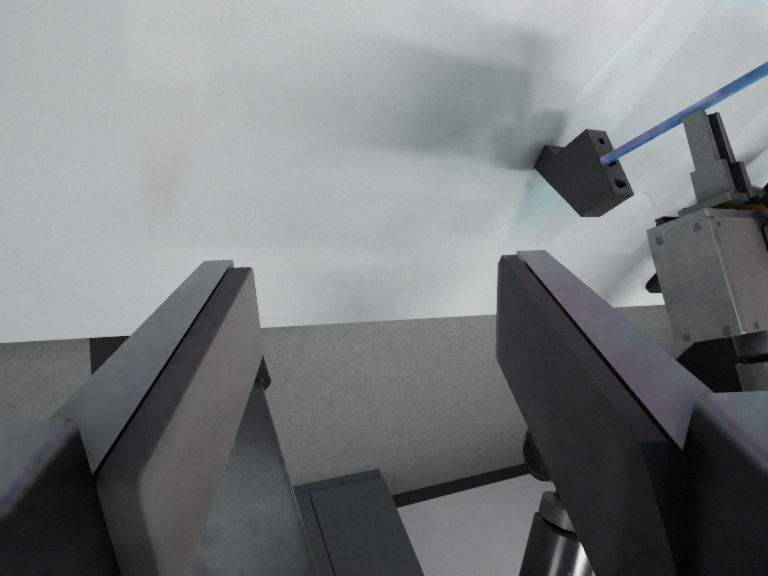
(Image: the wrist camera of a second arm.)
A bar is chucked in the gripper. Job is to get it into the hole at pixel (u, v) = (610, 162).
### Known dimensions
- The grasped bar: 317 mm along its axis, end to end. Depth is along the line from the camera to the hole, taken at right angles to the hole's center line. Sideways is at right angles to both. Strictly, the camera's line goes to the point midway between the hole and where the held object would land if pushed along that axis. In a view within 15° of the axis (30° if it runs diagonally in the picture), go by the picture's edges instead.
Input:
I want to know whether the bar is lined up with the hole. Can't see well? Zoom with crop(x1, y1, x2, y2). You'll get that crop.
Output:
crop(550, 90, 650, 190)
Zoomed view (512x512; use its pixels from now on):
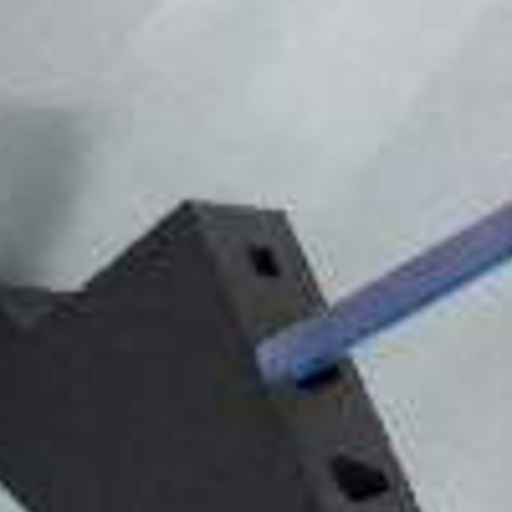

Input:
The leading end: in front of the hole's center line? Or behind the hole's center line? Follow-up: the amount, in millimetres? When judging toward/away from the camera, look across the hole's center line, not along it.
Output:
11 mm in front

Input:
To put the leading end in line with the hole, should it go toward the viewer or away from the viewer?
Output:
away
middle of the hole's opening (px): (311, 368)
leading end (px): (282, 366)
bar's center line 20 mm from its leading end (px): (377, 312)
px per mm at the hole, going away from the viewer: 2.9
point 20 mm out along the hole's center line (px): (400, 303)
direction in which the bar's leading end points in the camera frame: [-0.48, 0.27, 0.83]
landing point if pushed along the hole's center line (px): (272, 373)
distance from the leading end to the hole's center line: 12 mm
